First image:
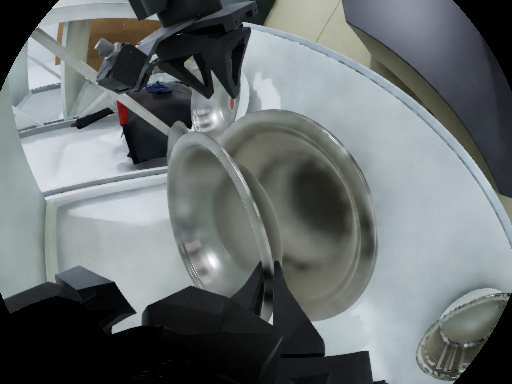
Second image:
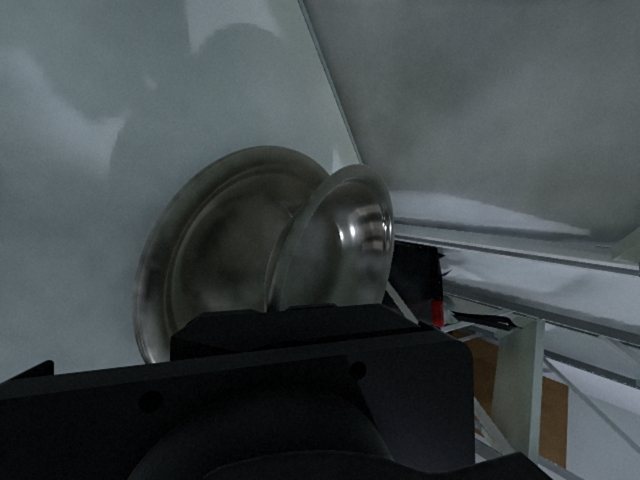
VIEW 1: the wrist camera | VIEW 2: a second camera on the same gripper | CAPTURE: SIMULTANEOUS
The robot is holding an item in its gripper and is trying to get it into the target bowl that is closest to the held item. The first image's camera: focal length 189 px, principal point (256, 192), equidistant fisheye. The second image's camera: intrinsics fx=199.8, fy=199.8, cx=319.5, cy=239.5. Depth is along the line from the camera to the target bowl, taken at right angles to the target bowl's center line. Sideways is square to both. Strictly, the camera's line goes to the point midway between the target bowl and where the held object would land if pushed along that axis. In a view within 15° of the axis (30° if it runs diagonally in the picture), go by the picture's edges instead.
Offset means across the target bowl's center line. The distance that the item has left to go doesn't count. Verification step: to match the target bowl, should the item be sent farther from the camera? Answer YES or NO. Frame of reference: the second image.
NO

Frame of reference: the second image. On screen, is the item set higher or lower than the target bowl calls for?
higher
